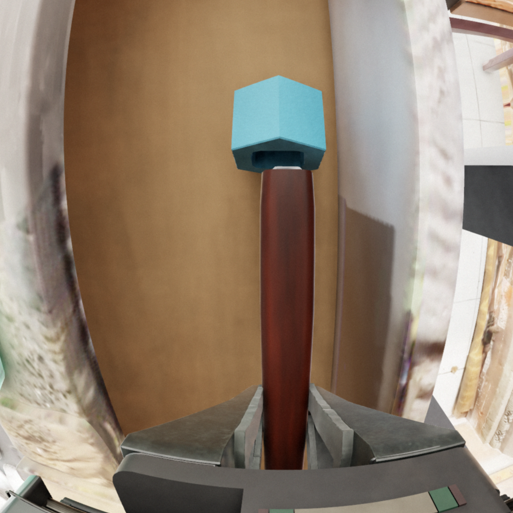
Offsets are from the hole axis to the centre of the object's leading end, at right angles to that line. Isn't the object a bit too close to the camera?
Yes
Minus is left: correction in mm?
-3.6 mm
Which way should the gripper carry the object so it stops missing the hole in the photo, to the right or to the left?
It should carry it to the left.
